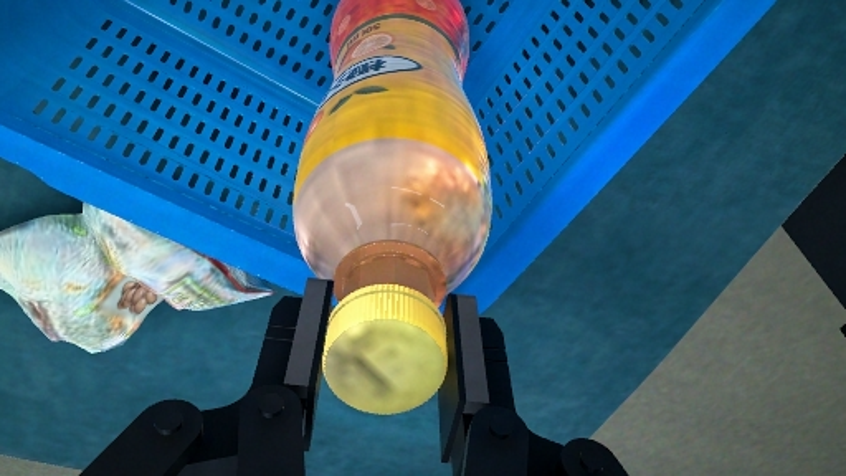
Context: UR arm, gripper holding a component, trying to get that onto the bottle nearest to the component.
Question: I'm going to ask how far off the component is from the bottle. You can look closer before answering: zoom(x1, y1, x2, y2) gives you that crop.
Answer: zoom(230, 220, 430, 420)
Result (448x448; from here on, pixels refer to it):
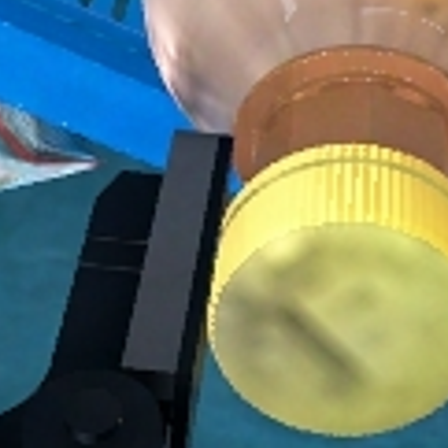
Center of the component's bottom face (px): (351, 256)
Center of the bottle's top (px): (356, 219)
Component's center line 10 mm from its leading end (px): (350, 311)
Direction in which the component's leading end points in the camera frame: [-0.04, -0.47, 0.88]
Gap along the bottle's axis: 0.0081 m
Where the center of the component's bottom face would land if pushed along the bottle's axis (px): (352, 207)
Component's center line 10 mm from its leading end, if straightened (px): (349, 322)

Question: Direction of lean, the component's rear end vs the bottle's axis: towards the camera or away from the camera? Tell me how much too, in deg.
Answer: Towards, 9 degrees

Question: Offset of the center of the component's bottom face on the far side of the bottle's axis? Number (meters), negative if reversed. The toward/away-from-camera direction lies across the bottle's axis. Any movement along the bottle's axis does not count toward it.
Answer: -0.0019
